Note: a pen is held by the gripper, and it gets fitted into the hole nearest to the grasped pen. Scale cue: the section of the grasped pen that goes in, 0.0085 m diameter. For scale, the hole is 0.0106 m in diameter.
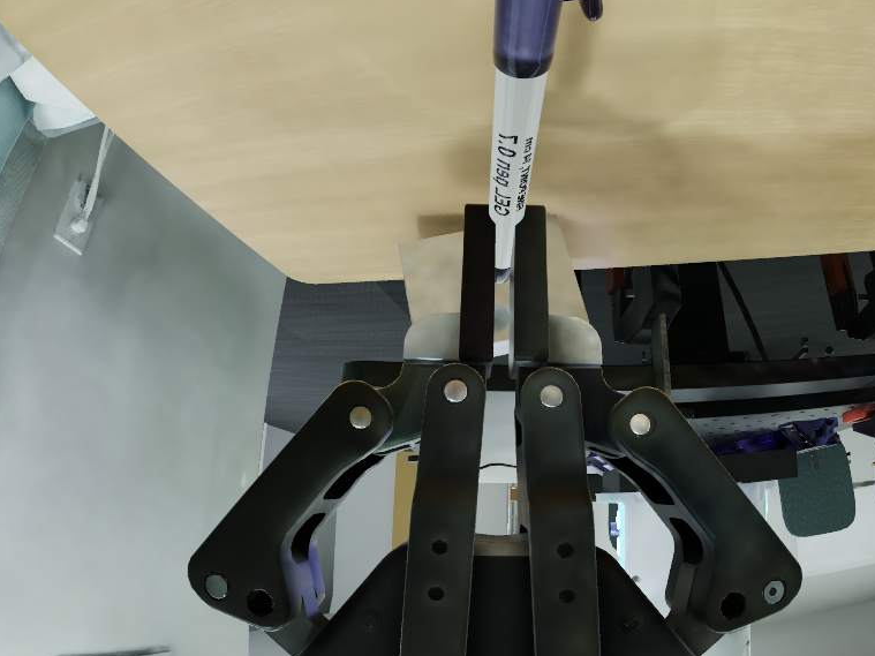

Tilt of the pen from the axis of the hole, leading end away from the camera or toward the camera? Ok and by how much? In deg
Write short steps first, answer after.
If it were straight, the pen would be seen about 23° from end-on
It's seen about 23° from end-on
Its rear end leans 23 - 23 = 0°
=> 0°
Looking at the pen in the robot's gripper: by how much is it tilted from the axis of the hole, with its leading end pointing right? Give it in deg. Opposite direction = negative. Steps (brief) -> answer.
Leading end at [499, 276]
50 mm back along its center line: [510, 184]
If it were straight, that would be at [507, 185]
The difference has a component of 2.7 px right
At about 4.74 px/mm, that's 2.7 / 4.74 = 0.6 mm
Its rear end leans asin(0.6 / 50) = 1° that way, so its leading end points left
=> -1
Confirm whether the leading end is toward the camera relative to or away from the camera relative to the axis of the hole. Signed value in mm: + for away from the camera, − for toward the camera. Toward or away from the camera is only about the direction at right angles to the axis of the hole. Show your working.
Leading end at [499, 276], hole at [495, 317]
Gap along the axis ≈ 53.5 mm
Pushed straight in, it lands at [495, 329]
Its miss has a component of 12.2 px toward the camera
Scale that way ≈ 2.47 px/mm
Offset = 12.2 / 2.47 = 4.9 mm
=> -4.9
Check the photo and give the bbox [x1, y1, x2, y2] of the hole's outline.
[482, 304, 509, 330]
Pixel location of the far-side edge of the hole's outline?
[496, 304]
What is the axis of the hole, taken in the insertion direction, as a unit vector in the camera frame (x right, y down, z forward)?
[-0.06, 0.42, 0.91]
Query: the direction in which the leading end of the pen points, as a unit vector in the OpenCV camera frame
[-0.07, 0.42, 0.91]
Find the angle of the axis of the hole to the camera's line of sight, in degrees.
18°
